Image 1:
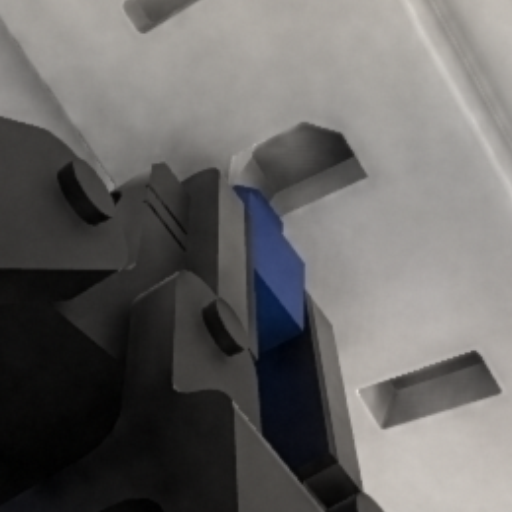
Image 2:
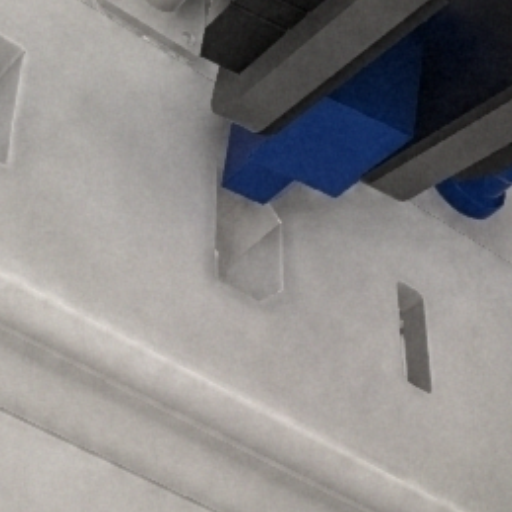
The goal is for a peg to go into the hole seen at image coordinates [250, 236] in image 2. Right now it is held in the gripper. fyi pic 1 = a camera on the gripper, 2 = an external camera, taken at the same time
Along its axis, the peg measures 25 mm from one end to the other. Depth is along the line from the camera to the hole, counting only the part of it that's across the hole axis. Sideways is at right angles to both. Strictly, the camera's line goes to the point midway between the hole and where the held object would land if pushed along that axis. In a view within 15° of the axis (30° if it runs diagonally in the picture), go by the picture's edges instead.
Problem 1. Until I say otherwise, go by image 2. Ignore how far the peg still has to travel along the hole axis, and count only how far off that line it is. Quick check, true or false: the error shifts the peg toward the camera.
False
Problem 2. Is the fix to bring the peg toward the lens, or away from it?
Toward the lens, 9 mm.
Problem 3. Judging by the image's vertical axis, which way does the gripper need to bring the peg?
Down
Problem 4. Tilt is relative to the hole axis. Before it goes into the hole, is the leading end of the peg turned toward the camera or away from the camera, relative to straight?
away
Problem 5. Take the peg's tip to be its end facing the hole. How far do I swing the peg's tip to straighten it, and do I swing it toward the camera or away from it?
15.6°, toward the camera
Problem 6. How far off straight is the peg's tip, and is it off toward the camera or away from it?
15.6°, away from the camera
